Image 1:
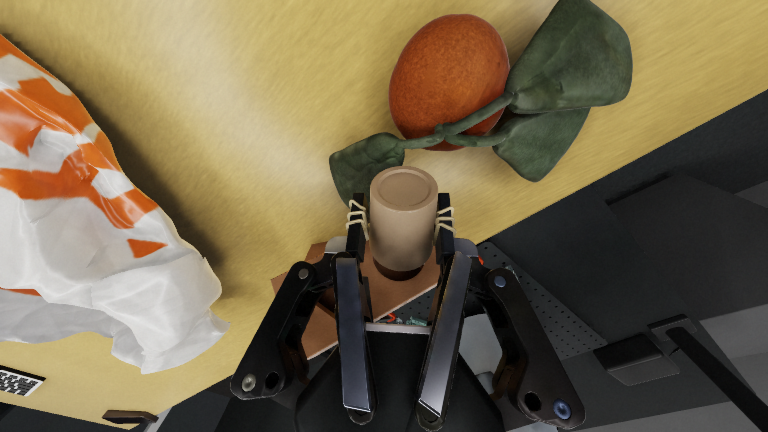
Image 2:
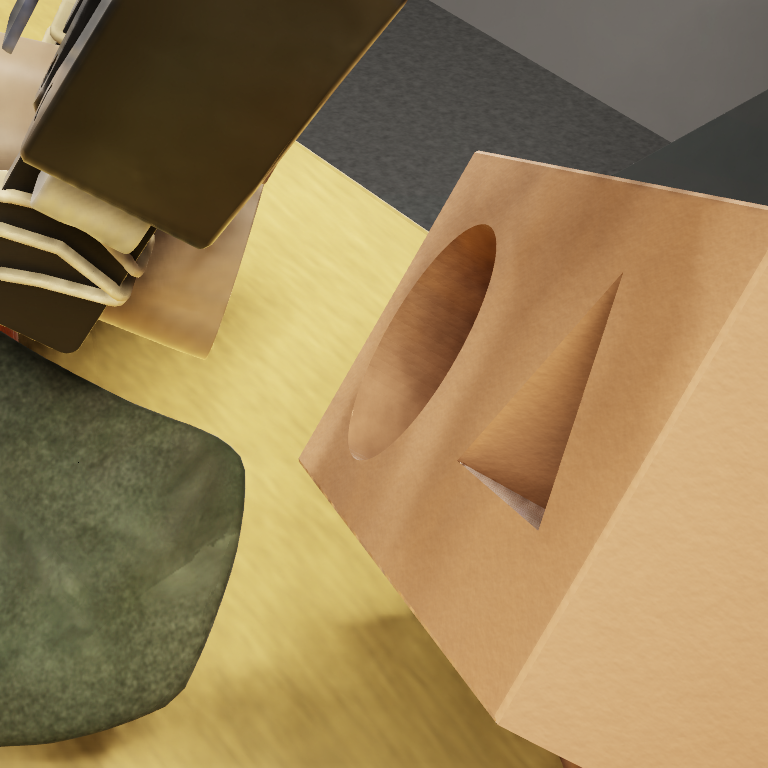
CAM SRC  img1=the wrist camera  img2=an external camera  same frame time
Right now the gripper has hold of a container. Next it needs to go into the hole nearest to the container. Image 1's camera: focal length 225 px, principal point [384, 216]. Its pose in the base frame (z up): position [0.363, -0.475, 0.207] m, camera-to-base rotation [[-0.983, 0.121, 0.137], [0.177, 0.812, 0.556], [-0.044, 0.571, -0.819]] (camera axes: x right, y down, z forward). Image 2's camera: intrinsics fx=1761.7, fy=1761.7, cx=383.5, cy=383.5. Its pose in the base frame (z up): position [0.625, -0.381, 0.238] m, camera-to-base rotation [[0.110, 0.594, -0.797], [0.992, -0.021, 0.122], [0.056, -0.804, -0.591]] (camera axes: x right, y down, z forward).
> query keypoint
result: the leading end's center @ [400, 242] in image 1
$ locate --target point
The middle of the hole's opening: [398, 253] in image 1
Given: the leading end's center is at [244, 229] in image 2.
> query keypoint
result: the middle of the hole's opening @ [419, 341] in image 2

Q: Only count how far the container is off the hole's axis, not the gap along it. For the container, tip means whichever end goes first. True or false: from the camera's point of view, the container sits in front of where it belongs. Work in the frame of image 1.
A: True
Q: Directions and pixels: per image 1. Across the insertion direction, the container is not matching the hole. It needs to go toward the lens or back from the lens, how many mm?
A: Back from the lens, 1.9 mm.
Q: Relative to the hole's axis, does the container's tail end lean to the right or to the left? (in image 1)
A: Left
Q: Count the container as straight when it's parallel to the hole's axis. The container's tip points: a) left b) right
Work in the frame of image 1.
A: b
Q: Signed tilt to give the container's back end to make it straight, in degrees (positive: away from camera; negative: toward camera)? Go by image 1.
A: -14°
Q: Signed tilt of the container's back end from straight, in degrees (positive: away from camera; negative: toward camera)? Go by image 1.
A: +14°
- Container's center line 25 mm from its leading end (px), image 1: [402, 220]
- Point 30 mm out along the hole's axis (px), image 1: [400, 242]
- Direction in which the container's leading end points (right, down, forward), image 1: [0.03, 0.64, 0.76]
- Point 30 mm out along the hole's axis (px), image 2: [269, 255]
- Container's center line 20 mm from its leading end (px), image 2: [127, 193]
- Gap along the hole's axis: 36.0 mm
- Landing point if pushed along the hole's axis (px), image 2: [425, 333]
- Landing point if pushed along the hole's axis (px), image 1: [399, 256]
